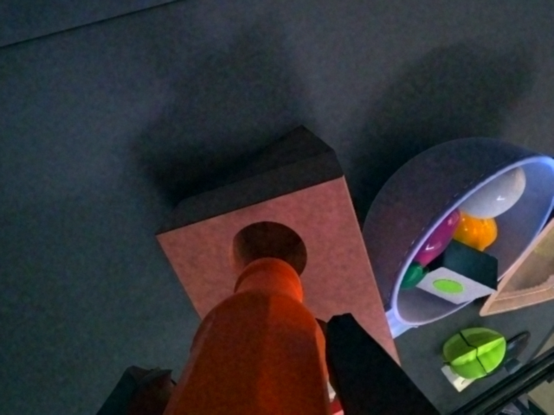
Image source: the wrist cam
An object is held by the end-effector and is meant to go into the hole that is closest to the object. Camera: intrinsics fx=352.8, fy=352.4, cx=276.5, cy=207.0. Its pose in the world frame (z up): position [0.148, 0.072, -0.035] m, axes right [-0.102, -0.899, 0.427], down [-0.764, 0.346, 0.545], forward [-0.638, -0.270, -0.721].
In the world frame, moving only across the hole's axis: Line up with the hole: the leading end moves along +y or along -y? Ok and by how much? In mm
+y, 1.4 mm
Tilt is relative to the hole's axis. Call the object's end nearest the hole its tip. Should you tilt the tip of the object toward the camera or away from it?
toward
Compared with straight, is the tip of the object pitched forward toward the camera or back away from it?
The tip is pitched back away from the camera.
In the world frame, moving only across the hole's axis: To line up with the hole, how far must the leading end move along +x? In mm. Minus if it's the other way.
0.8
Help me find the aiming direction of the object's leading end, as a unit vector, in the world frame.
[-0.49, -0.36, -0.79]
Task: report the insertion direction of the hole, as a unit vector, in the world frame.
[-0.29, -0.43, -0.85]
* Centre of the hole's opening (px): [267, 256]
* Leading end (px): [269, 286]
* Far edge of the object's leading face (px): [265, 315]
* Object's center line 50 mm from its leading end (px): [252, 398]
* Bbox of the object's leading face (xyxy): [237, 256, 300, 315]
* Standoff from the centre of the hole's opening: 16.9 mm
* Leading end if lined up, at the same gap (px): [263, 284]
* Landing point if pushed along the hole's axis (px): [272, 258]
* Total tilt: 13°
